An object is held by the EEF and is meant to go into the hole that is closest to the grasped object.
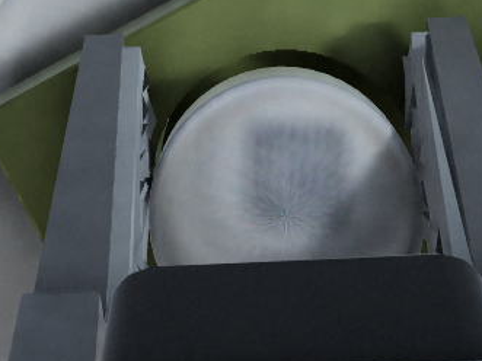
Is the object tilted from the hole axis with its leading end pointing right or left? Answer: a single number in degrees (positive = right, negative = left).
-2.0
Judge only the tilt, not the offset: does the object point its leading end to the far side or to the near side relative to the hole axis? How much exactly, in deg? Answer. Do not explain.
far side, 7.4°
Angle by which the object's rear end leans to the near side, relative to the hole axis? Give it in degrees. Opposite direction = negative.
7.4
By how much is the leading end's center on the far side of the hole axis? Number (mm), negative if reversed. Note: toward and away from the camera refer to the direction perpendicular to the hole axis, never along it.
-0.3
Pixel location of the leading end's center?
x=283, y=197
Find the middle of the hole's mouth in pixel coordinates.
x=286, y=183
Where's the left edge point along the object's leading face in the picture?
x=155, y=182
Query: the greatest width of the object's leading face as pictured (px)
266 px
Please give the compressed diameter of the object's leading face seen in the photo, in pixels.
258 px
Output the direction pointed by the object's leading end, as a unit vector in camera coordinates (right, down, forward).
[0.03, 0.11, 0.99]
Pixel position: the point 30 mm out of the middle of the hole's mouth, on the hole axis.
x=279, y=261
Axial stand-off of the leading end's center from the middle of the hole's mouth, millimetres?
7.1 mm
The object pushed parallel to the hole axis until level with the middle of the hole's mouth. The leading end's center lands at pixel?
x=285, y=181
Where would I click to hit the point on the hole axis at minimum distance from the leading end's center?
x=285, y=199
